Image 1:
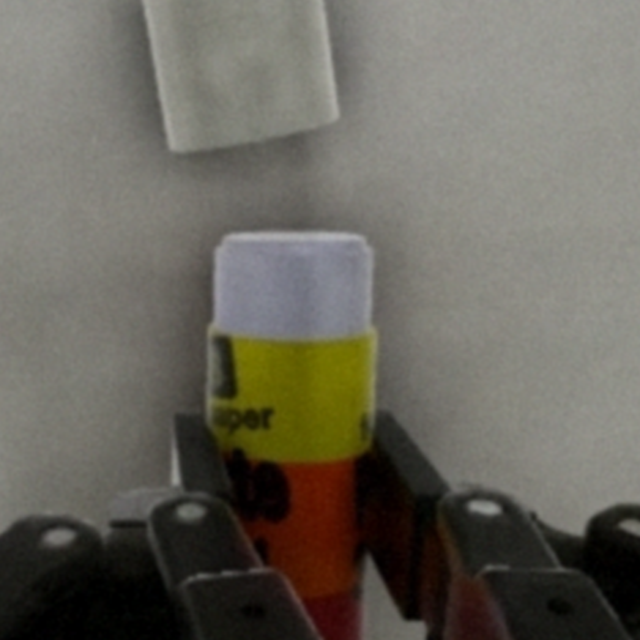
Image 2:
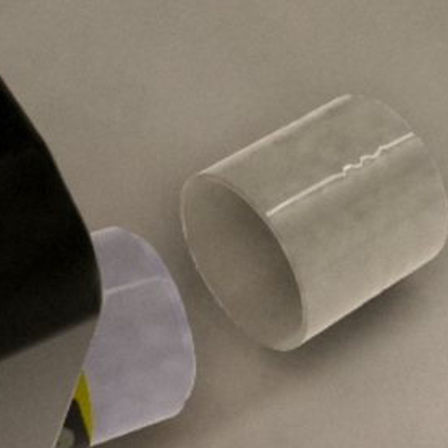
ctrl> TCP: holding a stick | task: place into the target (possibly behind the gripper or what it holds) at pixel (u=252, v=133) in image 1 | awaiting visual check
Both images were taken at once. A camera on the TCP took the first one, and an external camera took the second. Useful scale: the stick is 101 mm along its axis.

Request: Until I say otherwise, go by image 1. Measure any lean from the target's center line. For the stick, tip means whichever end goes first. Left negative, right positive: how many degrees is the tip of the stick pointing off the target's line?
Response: 10°

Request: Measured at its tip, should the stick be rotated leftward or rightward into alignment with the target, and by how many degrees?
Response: Leftward, 10°

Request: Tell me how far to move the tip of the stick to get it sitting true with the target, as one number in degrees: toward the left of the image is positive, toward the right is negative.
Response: 10°

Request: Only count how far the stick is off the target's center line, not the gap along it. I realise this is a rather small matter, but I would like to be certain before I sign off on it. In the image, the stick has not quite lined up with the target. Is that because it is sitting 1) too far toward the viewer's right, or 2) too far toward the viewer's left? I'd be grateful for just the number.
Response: 1

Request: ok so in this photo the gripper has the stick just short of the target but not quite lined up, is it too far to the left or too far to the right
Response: too far to the right

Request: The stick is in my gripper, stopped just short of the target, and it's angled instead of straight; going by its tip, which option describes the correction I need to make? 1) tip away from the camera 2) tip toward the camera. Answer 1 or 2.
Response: 2

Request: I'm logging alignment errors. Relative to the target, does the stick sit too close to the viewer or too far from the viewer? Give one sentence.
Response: It sits too close to the viewer.

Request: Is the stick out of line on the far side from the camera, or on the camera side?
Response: On the camera side, 3.9 mm.

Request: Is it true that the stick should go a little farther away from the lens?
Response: Yes
